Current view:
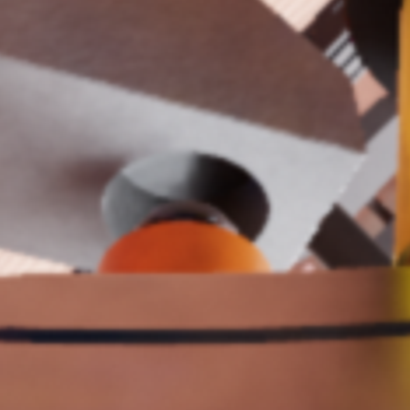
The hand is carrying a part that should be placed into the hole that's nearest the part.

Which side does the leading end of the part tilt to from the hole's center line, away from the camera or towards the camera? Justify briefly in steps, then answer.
Leading end at (185, 234)
10 mm back along its center line: (184, 271)
If it were straight, that would be at (184, 275)
The difference has a component of 3.6 px towards the camera
At about 3.27 px/mm, that's 3.6 / 3.27 = 1.1 mm
Its rear end leans asin(1.1 / 10) = 6° that way, so its leading end points away from the camera
Answer: Away
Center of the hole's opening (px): (185, 212)
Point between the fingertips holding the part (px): (182, 304)
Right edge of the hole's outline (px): (269, 214)
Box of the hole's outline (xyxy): [101, 151, 269, 263]
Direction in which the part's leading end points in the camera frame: [-0.02, -0.55, 0.84]
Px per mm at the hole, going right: 5.1
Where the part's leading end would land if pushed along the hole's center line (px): (186, 212)
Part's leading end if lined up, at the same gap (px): (184, 234)
